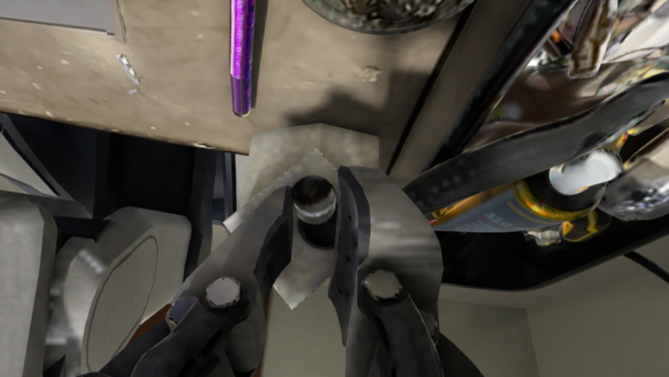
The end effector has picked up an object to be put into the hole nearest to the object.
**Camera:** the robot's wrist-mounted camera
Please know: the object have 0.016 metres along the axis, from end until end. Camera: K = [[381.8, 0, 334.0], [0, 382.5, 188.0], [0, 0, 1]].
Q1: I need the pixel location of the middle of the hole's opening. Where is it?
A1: (324, 224)

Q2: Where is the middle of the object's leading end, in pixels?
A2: (314, 206)

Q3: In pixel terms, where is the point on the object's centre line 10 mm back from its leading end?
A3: (314, 199)

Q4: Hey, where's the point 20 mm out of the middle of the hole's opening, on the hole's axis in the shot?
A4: (323, 217)

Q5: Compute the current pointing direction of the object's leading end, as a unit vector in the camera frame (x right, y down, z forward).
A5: [-0.03, 0.28, 0.96]

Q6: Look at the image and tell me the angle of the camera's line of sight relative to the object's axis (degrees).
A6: 14 degrees

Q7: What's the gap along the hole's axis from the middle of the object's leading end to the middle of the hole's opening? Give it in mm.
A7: Can't tell exactly from nearly end-on: probably 5 to 21 mm. A side view would help.

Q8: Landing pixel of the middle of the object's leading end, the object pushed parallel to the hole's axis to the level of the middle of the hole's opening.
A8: (316, 213)

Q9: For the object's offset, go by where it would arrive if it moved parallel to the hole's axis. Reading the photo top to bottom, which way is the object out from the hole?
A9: Toward the top

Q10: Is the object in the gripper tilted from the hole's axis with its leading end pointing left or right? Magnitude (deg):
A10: Left, 1 degree

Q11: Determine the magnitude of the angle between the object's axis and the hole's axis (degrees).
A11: 3 degrees
